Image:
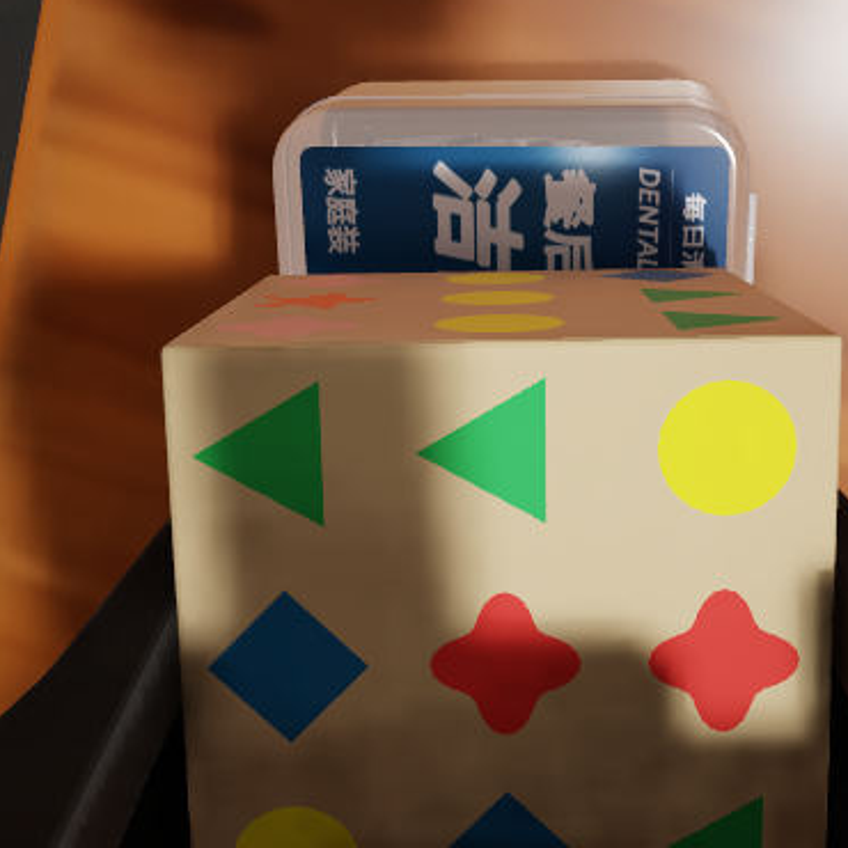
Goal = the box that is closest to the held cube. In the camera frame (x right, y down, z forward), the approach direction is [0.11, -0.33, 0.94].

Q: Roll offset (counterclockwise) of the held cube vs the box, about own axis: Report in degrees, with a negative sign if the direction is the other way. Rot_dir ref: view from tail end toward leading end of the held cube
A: 0

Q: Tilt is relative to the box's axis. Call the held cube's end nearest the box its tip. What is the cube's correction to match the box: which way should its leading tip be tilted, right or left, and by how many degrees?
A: Right, 4 degrees

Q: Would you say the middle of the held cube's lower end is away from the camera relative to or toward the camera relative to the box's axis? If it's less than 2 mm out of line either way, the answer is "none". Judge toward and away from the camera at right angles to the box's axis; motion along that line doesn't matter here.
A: none

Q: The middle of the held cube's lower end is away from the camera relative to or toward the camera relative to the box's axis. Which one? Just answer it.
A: away

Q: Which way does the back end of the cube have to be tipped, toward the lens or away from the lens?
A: Away from the lens

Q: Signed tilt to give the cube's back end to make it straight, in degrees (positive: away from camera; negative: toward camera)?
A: +9°

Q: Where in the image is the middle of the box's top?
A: (508, 457)

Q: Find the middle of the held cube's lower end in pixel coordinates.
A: (498, 493)

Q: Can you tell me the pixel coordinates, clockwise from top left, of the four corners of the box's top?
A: (264, 110), (753, 108), (723, 763), (308, 743)

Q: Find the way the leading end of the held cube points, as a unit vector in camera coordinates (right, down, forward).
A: [0.01, -0.19, 0.98]

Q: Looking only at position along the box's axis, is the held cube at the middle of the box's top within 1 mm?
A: no

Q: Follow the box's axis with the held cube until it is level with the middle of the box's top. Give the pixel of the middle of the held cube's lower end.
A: (505, 464)

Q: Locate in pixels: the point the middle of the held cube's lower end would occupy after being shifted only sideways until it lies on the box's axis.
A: (502, 486)

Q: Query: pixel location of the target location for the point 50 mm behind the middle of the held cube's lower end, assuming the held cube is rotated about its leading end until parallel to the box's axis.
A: (445, 716)
